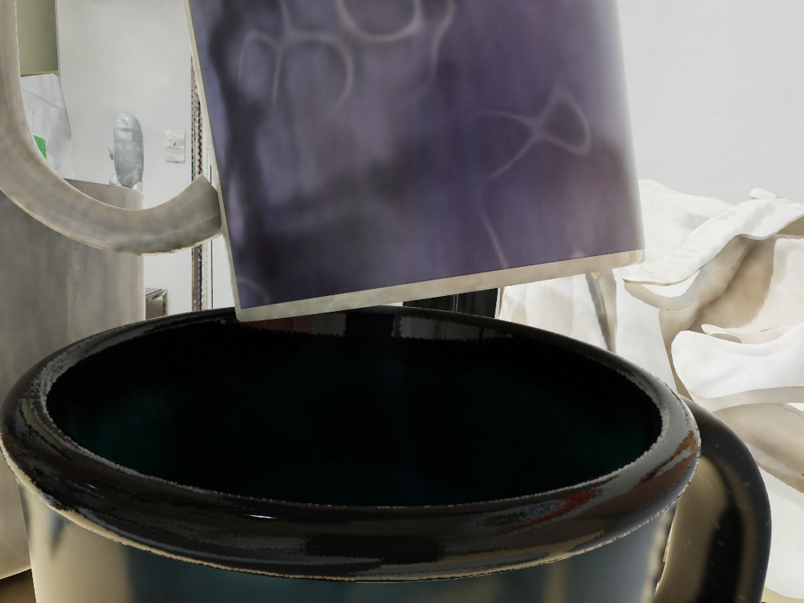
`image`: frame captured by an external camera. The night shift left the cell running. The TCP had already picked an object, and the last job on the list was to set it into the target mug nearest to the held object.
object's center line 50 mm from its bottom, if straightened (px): (452, 20)
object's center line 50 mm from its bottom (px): (396, 38)
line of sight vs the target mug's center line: 75°
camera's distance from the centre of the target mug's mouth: 8.3 cm
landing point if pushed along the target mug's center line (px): (430, 342)
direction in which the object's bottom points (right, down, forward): [0.15, 0.99, 0.04]
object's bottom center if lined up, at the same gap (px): (377, 293)

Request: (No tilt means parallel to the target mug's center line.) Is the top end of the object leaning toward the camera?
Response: No
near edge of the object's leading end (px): (445, 296)
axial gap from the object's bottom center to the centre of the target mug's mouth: 10.6 mm

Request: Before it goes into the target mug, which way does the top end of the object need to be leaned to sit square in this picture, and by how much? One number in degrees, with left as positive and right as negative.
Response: -12°

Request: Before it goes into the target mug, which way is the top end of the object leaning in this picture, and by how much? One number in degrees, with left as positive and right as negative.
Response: 12°
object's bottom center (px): (433, 291)

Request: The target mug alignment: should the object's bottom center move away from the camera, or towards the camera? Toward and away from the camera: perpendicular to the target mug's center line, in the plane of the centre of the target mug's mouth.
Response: towards

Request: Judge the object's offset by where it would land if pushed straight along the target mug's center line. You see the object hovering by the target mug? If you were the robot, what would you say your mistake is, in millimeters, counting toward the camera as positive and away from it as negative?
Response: -7.9 mm
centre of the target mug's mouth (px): (374, 349)

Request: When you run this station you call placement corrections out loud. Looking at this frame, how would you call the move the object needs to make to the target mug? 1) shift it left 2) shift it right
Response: 1

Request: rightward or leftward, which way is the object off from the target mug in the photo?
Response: rightward
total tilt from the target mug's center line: 14°
